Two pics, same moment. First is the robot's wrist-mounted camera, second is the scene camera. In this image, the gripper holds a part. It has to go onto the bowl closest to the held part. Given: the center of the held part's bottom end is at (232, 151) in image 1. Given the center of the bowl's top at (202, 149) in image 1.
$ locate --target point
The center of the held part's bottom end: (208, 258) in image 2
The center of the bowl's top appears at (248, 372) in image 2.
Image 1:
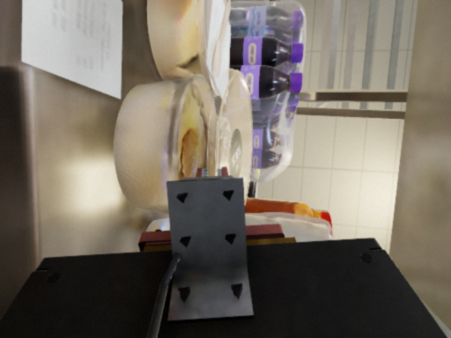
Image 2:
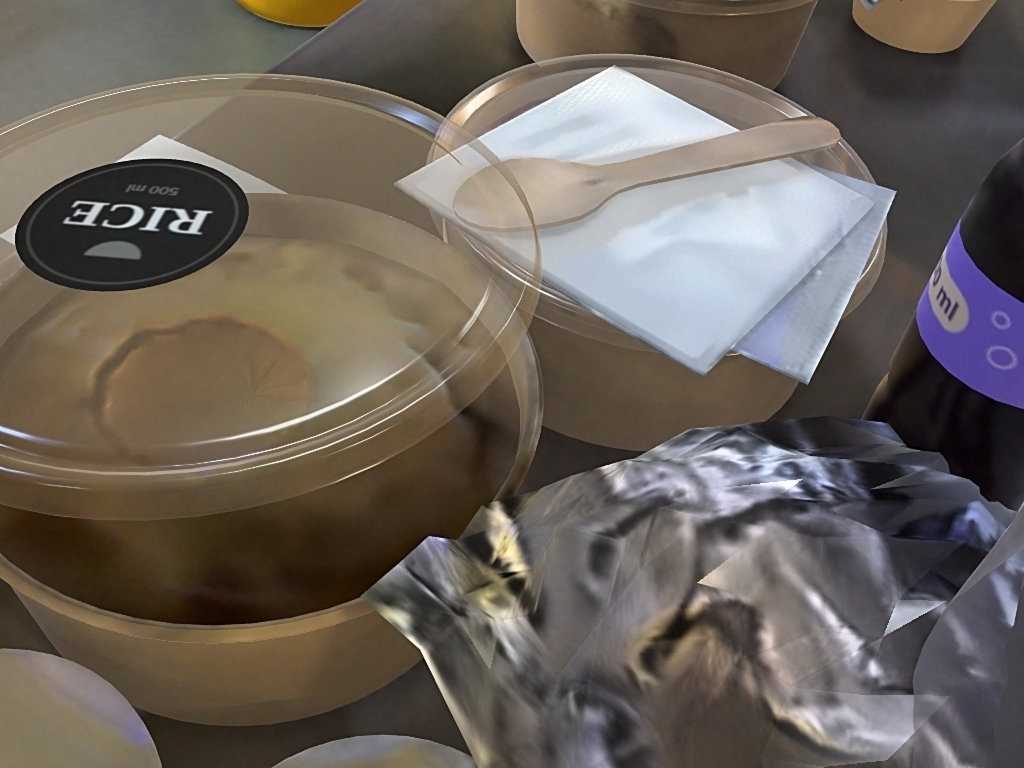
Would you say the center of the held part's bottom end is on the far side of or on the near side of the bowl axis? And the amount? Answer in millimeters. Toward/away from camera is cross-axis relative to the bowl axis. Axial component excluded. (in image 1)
near side, 8 mm
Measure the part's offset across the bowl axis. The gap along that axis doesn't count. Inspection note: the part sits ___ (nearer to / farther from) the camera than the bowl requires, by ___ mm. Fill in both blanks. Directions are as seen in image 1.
Nearer to, 8 mm
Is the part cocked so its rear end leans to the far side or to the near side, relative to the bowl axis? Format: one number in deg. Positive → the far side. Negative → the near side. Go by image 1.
-5
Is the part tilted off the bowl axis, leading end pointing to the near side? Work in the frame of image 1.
no
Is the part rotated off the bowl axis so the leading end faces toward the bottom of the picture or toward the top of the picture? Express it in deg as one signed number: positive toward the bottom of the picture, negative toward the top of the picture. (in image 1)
0
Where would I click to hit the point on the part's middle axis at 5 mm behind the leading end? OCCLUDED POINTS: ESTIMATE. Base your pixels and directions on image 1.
(238, 151)
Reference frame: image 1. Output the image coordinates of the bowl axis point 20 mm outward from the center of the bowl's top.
(221, 150)
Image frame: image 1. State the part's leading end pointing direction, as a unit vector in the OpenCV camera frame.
[-0.96, -0.06, 0.26]
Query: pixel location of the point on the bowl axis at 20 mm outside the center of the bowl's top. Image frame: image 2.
(241, 312)
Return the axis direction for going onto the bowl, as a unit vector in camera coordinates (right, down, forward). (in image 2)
[-0.10, 0.68, 0.73]
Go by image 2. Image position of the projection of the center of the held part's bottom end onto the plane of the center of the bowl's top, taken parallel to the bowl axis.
(222, 359)
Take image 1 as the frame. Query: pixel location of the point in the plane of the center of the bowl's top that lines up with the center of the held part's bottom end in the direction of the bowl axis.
(200, 149)
